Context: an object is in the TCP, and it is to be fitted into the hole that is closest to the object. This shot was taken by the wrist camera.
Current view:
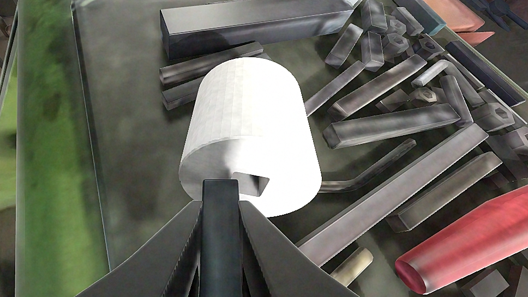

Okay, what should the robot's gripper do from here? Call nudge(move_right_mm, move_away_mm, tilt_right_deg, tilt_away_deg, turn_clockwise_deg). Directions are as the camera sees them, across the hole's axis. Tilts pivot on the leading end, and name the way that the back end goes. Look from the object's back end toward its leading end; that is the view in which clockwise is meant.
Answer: nudge(8.0, 5.2, -5, -13, 10)
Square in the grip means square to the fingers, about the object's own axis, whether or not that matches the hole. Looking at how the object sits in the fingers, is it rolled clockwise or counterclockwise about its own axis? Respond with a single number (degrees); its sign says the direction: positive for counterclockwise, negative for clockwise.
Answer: -1
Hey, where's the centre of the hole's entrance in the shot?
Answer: (247, 184)
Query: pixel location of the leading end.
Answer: (220, 184)
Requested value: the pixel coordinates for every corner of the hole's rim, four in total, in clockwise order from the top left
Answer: (233, 171), (270, 178), (259, 197), (226, 190)
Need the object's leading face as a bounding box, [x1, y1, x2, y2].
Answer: [202, 178, 238, 190]
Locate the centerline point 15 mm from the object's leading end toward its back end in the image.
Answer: (220, 243)
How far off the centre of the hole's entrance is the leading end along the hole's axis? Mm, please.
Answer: 4 mm
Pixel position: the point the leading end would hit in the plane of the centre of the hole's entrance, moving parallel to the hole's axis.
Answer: (221, 173)
